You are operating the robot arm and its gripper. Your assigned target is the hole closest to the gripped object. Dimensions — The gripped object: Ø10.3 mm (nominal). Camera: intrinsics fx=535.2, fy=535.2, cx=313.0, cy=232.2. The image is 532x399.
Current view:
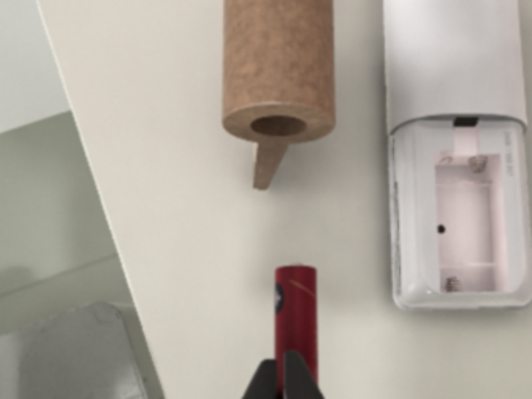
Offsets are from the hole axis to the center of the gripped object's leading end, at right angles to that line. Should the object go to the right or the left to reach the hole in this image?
The left

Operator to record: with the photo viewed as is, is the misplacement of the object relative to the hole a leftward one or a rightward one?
Rightward

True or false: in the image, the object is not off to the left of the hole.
True

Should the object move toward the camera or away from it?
toward

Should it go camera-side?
Yes.

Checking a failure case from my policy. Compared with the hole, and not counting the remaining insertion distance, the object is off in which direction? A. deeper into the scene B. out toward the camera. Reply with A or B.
A
